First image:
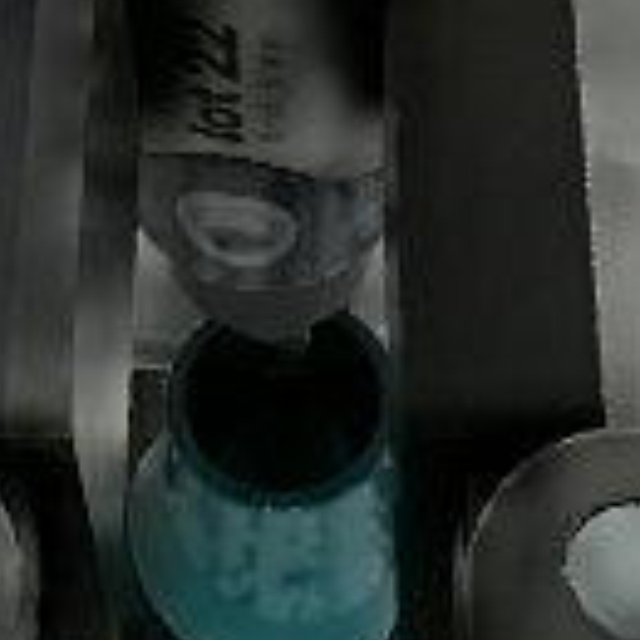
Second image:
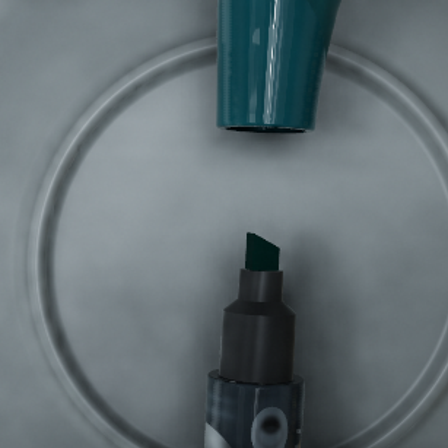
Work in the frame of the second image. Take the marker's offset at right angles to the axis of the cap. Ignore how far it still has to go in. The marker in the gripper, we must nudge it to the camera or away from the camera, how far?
Away from the camera, 2.0 mm.
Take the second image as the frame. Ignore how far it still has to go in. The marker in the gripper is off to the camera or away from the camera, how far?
To the camera, 2.0 mm.
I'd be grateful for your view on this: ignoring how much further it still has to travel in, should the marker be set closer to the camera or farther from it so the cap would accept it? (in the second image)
farther
